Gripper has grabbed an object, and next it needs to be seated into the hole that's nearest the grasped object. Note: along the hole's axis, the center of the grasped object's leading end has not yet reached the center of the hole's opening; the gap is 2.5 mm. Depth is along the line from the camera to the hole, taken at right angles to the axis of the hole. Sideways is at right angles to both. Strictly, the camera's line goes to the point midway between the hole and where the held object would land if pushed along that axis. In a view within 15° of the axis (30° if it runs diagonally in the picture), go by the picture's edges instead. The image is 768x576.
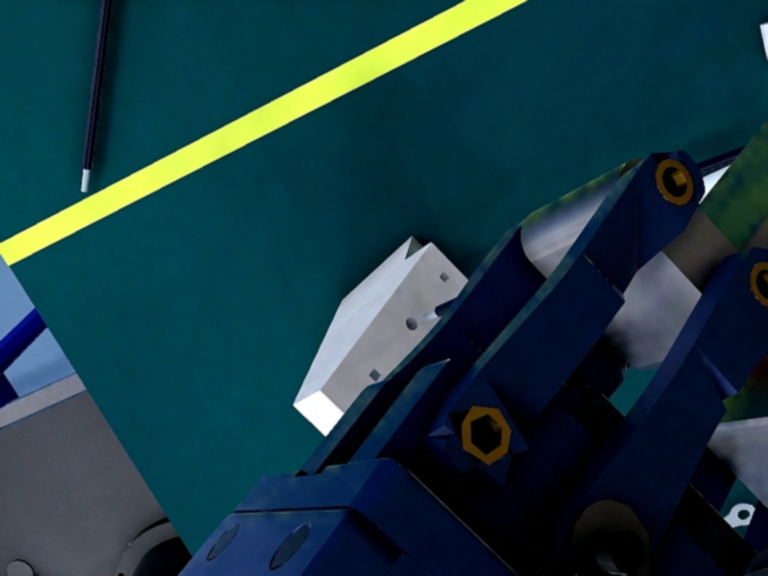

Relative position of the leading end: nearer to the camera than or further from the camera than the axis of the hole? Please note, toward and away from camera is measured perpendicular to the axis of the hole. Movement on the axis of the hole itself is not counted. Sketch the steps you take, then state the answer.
Leading end at [425, 317], hole at [411, 323]
Gap along the axis ≈ 2.5 mm
Pushed straight in, it lands at [421, 319]
Its miss has a component of 10.5 px further from the camera
Scale that way ≈ 2.24 px/mm
Offset = 10.5 / 2.24 = 4.7 mm
Final answer: further
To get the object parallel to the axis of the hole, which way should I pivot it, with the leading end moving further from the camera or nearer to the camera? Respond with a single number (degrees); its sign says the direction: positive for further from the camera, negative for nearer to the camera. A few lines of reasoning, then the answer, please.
If it were straight, the object would be seen about 41° from end-on
It's seen about 31° from end-on
Its back end leans 41 - 31 = 10° nearer to the camera, so its leading end points further from the camera
Final answer: -10
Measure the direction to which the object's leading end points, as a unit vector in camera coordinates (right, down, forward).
[-0.43, 0.23, 0.87]
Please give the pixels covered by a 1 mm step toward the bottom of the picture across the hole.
3.0
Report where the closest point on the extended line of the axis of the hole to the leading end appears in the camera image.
[415, 321]
